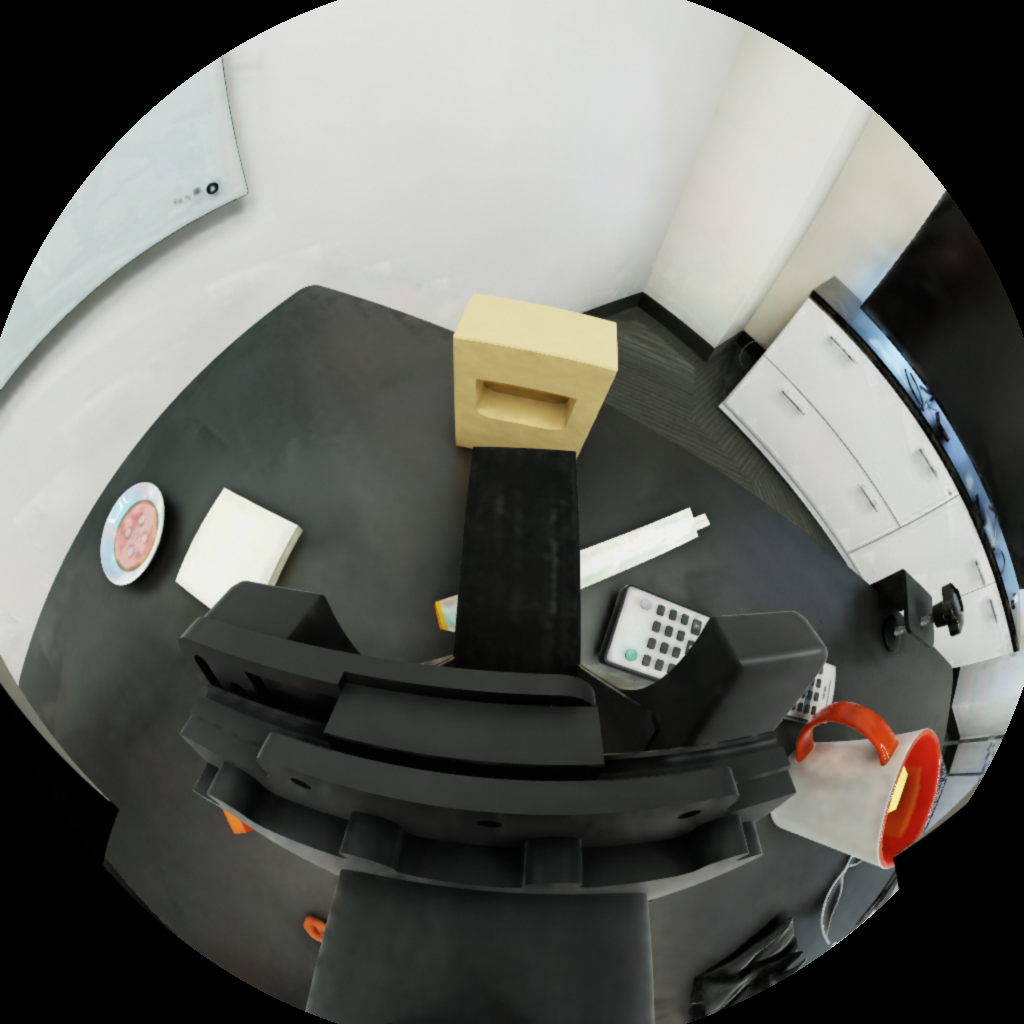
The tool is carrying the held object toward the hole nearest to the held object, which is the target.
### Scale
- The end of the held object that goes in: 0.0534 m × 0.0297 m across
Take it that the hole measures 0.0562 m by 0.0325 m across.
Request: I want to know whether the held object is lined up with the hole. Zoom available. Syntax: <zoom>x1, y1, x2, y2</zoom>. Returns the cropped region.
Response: <zoom>250, 340, 660, 750</zoom>
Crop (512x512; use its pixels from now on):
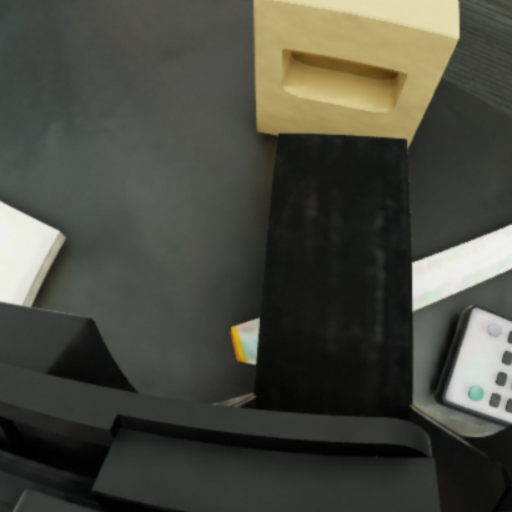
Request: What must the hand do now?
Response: Swing the held object's rear end 7° left, pivoting on its leading end. Twist it 7° clockwise, as seen from its rear end. Shift the held object 6.4 mm left and 6.6 mm towards the camera. Then guide it straight in.
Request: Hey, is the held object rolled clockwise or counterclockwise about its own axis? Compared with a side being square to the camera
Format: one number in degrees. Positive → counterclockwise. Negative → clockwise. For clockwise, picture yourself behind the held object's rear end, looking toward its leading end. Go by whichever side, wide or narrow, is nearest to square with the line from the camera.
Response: 0
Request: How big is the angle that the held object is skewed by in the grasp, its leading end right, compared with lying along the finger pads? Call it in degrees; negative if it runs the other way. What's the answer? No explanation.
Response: -1
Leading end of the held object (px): (342, 153)
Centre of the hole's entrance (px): (340, 83)
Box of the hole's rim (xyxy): [280, 47, 408, 116]
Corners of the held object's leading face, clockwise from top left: (277, 131), (407, 136), (398, 172), (284, 168)
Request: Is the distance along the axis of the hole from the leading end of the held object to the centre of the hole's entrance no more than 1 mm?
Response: No
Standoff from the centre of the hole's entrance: 33.7 mm
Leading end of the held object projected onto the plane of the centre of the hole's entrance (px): (352, 94)
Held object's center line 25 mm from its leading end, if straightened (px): (332, 203)
